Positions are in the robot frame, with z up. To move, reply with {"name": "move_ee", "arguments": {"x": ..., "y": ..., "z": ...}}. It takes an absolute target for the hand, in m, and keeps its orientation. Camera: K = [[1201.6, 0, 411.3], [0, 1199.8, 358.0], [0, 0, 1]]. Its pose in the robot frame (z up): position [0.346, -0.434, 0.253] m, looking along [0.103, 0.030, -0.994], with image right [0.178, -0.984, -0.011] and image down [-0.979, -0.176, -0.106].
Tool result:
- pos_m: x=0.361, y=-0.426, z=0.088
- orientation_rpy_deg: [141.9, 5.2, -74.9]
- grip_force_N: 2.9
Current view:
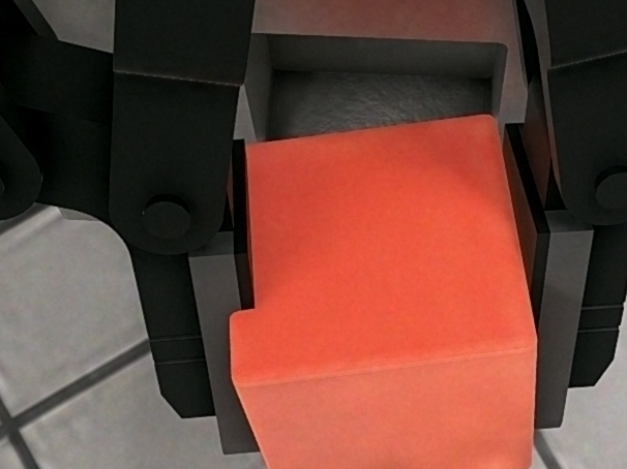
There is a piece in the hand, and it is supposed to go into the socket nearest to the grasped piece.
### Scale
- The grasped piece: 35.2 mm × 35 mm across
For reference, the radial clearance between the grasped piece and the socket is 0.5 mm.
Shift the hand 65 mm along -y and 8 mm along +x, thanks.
{"name": "move_ee", "arguments": {"x": 0.369, "y": -0.491, "z": 0.088}}
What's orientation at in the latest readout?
[141.9, 5.2, -74.9]
